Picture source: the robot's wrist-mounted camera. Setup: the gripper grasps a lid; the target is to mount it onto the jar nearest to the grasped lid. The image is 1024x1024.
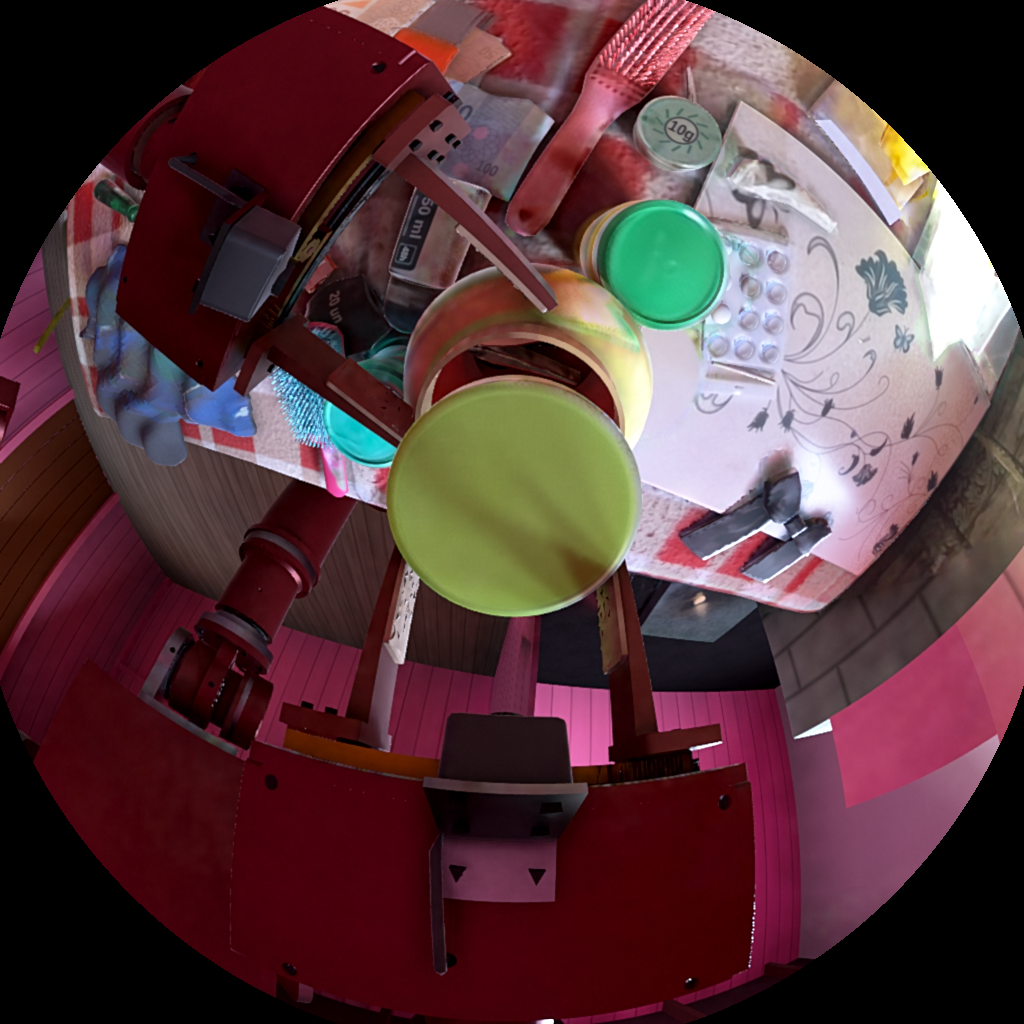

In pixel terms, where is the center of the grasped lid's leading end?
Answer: (514,496)

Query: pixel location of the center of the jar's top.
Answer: (518,436)

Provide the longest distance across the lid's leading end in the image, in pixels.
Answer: 232 px

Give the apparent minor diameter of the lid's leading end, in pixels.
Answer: 216 px

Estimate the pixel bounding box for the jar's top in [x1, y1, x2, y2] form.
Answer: [415, 332, 625, 516]

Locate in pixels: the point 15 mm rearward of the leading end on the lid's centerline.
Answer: (514,514)

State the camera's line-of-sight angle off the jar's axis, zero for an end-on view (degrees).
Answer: 30 degrees

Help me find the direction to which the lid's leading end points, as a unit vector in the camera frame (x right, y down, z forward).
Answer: [0.01, -0.41, 0.91]

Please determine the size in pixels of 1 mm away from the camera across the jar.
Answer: 2.4

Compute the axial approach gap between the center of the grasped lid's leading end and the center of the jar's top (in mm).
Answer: 16.7 mm

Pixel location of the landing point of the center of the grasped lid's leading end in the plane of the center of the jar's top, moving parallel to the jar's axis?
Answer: (518,469)

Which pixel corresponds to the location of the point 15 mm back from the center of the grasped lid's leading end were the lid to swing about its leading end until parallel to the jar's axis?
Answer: (510,525)

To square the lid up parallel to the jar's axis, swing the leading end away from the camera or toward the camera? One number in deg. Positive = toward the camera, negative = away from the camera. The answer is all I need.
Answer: 17

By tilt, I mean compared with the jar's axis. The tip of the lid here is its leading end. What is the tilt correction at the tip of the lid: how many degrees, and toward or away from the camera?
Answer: 17° toward the camera

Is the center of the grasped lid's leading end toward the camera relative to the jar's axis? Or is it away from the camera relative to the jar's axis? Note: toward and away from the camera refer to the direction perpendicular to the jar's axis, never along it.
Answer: away

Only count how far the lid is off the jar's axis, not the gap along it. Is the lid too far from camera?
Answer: Yes

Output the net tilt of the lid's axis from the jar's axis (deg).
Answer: 18 degrees
